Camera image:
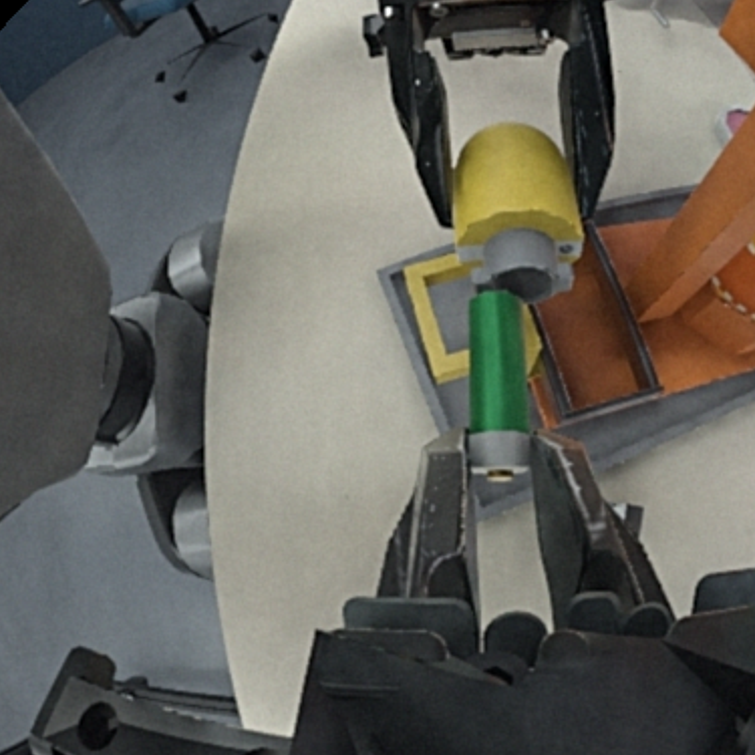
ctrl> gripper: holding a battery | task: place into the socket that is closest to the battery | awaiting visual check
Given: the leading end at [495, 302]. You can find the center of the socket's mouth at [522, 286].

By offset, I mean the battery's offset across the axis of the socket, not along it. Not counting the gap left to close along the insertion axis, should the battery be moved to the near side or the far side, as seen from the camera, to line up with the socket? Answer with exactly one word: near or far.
near
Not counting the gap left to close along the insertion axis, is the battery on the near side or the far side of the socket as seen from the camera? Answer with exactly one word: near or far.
far
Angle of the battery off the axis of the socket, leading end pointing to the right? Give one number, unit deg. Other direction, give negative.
1
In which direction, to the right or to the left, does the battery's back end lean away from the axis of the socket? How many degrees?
1° left
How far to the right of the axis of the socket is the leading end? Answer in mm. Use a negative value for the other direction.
-8
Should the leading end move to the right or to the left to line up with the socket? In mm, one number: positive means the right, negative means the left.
8
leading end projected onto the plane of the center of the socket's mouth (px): [494, 293]
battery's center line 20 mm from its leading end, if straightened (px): [499, 373]
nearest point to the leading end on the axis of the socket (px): [523, 296]
